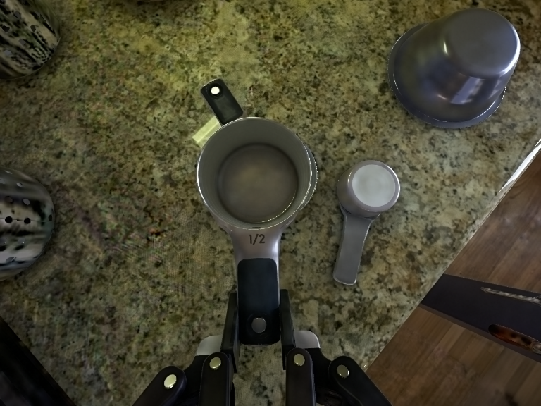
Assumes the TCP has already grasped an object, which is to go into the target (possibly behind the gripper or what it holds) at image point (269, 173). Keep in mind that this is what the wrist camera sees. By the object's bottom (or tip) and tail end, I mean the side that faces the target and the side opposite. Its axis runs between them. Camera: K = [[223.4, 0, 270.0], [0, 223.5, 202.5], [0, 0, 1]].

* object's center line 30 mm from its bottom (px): (254, 173)
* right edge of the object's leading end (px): (299, 182)
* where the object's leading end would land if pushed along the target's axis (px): (258, 189)
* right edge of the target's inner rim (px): (315, 173)
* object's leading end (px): (257, 182)
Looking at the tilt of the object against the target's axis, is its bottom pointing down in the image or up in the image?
up
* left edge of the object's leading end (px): (215, 182)
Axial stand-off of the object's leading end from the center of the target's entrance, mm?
Can't tell exactly from this far: about 20 to 41 mm. A closer look would help.
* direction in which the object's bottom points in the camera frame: [0.00, 0.10, 1.00]
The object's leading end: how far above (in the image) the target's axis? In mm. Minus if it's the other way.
-15
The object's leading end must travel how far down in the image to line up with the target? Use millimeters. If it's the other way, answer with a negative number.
-15
